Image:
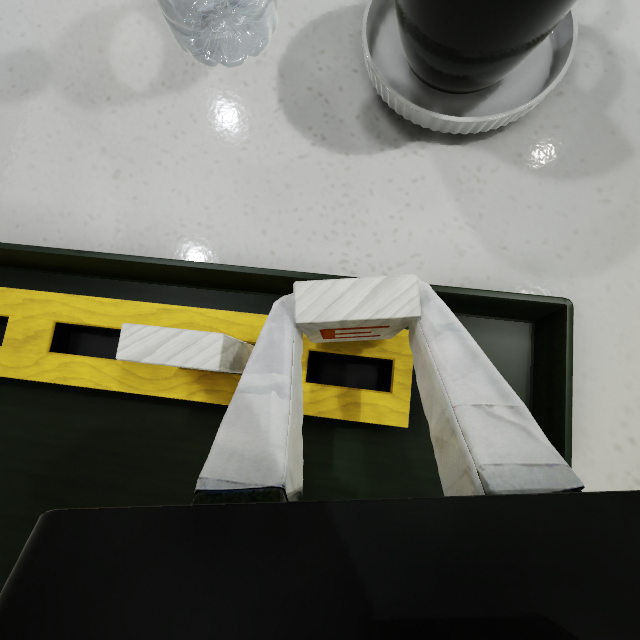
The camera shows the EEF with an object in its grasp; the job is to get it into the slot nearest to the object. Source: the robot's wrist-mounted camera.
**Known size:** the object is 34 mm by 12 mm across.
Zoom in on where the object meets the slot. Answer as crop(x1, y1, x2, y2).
crop(230, 190, 460, 420)
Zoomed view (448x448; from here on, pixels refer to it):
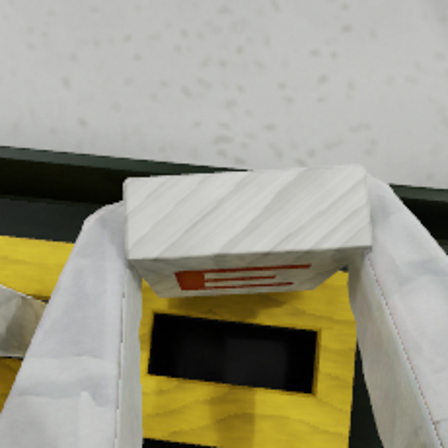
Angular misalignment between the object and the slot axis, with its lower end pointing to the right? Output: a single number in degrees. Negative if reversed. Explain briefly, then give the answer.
Lower end at (234, 266)
50 mm back along its center line: (244, 220)
If it were straight, that would be at (241, 216)
The difference has a component of 3.3 px to the right
At about 6.86 px/mm, that's 3.3 / 6.86 = 0.5 mm
Its top leans asin(0.5 / 50) = 1° that way, so its lower end points to the left
Answer: -1
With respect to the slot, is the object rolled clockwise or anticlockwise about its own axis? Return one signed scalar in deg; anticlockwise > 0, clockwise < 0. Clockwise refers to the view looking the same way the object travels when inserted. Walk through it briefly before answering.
Across its lower end, its midline runs from (155, 270) to (314, 262)
Matched to the slot, that would run from (156, 258) to (314, 275)
So it's rolled about 9° anticlockwise
Answer: 9
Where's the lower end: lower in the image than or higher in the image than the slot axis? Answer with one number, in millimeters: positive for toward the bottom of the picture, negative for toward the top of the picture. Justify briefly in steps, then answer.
Lower end at (234, 266), slot at (232, 352)
Gap along the axis ≈ 3.1 mm
Pushed straight in, it lands at (234, 268)
Its miss has a component of 83.9 px toward the top of the picture
Scale that way ≈ 4.61 px/mm
Offset = 83.9 / 4.61 = 18.2 mm
Answer: -18.2
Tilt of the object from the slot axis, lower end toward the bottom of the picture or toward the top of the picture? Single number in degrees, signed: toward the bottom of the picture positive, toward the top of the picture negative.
-1
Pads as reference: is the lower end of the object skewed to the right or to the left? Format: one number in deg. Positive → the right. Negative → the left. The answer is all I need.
0
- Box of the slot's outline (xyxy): [144, 309, 320, 396]
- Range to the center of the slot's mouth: 15.7 cm
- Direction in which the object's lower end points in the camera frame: [0.05, 0.15, 0.99]
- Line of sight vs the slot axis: 2 deg
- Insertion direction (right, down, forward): [0.06, 0.16, 0.98]
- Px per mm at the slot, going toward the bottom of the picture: 4.7
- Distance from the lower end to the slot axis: 18.2 mm
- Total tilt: 1 deg
